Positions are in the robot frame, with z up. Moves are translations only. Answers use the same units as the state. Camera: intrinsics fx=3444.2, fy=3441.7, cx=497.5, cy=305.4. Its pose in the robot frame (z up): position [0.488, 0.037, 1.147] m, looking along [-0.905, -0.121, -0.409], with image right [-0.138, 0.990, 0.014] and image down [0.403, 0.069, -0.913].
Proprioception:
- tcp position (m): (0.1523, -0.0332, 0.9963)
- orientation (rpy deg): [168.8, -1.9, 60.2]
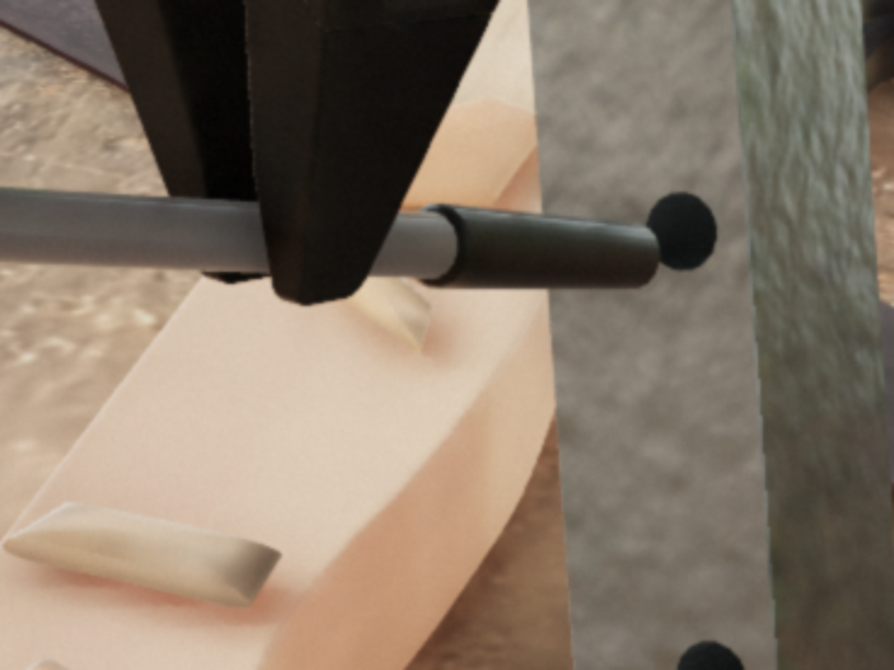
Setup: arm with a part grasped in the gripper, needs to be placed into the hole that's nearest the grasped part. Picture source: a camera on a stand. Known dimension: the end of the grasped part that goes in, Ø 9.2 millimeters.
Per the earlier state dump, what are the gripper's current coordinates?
(0.1523, -0.0332, 0.9963)
